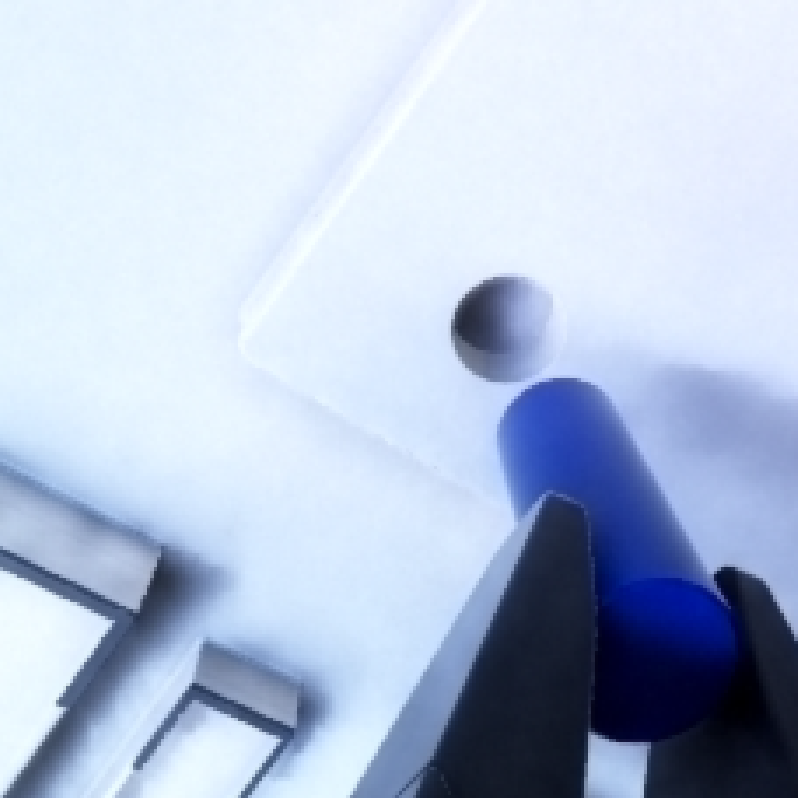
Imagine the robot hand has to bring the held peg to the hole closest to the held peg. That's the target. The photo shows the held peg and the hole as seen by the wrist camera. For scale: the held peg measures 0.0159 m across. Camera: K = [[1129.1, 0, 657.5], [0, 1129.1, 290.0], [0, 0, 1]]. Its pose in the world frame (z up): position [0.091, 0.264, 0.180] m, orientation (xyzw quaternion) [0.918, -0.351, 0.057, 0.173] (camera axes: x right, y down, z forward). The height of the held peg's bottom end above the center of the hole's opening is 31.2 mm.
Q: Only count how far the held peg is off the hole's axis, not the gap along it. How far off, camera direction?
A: 4.6 mm too far from the camera.
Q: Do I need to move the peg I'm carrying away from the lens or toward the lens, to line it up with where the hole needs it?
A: I need to move it toward the lens.
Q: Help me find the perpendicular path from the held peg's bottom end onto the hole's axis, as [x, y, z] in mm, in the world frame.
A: [0.3, 4.9, 0.0]
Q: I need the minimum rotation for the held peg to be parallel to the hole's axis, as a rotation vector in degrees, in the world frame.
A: [0, -1, 0]
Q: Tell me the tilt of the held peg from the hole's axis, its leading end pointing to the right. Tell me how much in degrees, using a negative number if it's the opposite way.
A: -1
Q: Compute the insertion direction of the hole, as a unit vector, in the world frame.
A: [0.00, 0.00, -1.00]
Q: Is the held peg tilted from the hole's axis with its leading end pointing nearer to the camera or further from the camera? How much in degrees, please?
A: 0 degrees
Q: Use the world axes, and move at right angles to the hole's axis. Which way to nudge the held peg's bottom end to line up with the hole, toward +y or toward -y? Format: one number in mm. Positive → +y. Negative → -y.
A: +4.9
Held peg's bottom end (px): (559, 436)
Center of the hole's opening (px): (509, 329)
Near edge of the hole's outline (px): (491, 278)
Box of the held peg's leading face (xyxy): [495, 375, 622, 494]
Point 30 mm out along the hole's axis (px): (534, 405)
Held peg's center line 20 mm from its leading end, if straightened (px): (586, 510)
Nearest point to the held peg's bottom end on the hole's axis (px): (535, 408)
